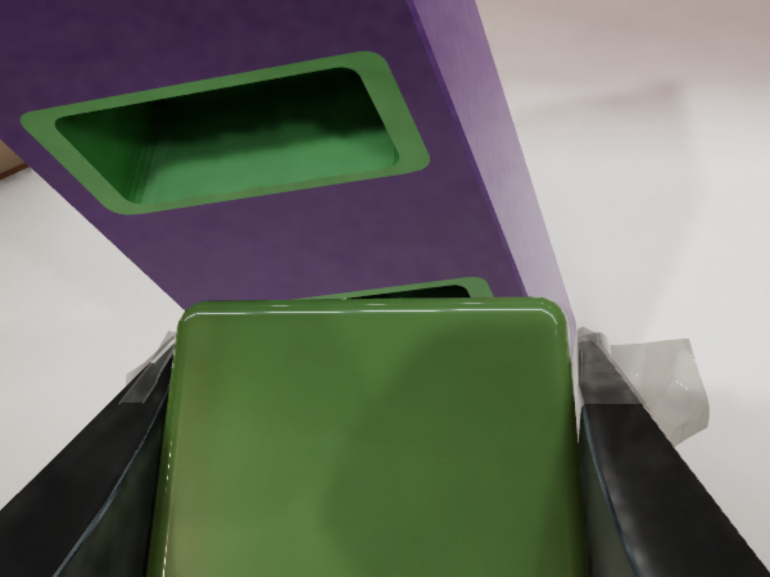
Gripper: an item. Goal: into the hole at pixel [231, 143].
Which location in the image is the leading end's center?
(378,315)

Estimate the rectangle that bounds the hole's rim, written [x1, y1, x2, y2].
[47, 64, 404, 207]

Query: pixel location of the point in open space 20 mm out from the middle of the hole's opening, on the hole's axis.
(209,264)

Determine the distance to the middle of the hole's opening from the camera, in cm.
13.1 cm

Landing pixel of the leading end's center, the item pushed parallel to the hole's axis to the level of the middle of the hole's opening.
(385,128)

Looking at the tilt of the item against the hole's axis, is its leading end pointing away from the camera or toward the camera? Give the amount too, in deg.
13° toward

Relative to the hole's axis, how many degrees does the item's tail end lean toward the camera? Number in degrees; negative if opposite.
-13

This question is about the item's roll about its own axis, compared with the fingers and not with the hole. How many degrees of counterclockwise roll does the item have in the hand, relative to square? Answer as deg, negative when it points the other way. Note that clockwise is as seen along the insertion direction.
-2

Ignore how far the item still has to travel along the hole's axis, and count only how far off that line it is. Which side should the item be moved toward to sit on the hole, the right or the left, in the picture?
left

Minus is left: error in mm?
22 mm

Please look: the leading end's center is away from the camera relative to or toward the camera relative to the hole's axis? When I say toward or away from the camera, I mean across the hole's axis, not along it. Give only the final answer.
Toward

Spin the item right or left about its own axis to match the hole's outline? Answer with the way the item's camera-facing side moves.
Left

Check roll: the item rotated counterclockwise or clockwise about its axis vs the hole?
Clockwise

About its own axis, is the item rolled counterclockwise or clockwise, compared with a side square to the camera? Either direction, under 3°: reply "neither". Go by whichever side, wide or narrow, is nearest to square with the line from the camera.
Counterclockwise

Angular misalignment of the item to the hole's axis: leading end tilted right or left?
Left
